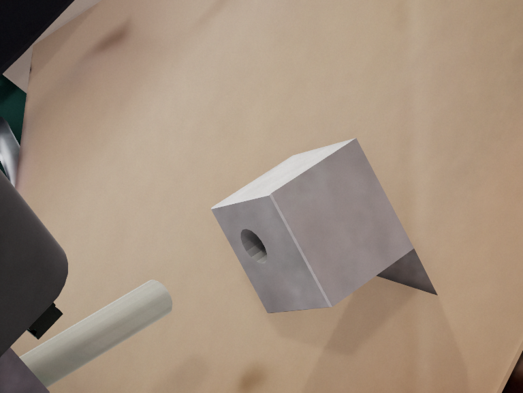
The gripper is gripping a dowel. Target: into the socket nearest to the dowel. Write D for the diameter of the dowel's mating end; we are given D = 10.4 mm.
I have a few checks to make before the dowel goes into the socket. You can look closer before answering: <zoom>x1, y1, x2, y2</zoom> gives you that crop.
<zoom>80, 133, 340, 393</zoom>
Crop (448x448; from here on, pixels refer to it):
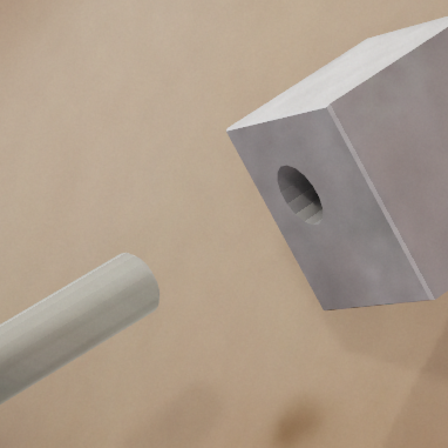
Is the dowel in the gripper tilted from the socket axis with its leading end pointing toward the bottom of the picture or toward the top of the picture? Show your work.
Leading end at (142, 279)
20 mm back along its center line: (43, 338)
If it were straight, that would be at (44, 344)
The difference has a component of 5.5 px toward the top of the picture
At about 6.41 px/mm, that's 5.5 / 6.41 = 0.9 mm
Its tail end leans asin(0.9 / 20) = 3° that way, so its leading end points toward the bottom of the picture
Answer: down
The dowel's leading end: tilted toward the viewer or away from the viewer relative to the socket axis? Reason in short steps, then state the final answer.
Leading end at (142, 279)
20 mm back along its center line: (43, 338)
If it were straight, that would be at (44, 344)
The difference has a component of 1.5 px toward the viewer
At about 2.29 px/mm, that's 1.5 / 2.29 = 0.7 mm
Its tail end leans asin(0.7 / 20) = 2° that way, so its leading end points away from the viewer
Answer: away
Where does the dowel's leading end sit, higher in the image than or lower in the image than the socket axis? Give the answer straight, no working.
higher
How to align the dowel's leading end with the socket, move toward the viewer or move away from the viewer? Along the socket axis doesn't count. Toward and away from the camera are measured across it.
toward
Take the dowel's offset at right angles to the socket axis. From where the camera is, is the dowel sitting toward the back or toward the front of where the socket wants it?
back
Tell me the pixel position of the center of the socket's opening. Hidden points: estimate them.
(299, 195)
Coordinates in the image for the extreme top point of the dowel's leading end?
(125, 250)
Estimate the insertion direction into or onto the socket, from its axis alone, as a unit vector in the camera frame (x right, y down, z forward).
[0.74, -0.48, 0.48]
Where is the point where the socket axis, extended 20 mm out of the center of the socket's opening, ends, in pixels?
(208, 256)
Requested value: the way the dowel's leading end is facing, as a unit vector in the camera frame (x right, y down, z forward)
[0.75, -0.43, 0.50]
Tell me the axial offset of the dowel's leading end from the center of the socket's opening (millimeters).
30.7 mm
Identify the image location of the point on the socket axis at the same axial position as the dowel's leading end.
(157, 290)
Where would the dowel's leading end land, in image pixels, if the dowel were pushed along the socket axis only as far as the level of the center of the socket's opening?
(285, 184)
